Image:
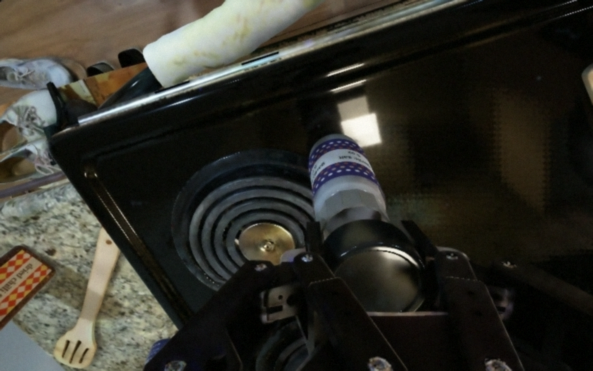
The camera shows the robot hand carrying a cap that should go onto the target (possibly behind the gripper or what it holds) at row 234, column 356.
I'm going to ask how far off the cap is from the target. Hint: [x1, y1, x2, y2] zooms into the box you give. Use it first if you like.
[290, 170, 450, 330]
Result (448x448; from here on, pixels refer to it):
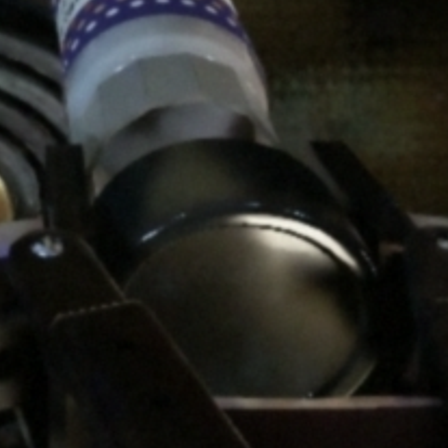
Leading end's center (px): (209, 247)
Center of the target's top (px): (184, 179)
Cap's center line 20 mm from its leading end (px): (235, 326)
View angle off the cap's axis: 37 deg
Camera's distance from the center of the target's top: 17.6 cm
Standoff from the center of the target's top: 23.4 mm
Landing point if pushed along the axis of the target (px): (186, 166)
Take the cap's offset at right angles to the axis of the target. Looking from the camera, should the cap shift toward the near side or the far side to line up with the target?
Far side
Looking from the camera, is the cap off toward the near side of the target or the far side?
Near side
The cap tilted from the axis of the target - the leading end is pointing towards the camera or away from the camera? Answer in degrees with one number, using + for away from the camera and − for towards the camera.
+6
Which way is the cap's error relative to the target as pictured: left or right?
Right
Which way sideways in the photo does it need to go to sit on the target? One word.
left
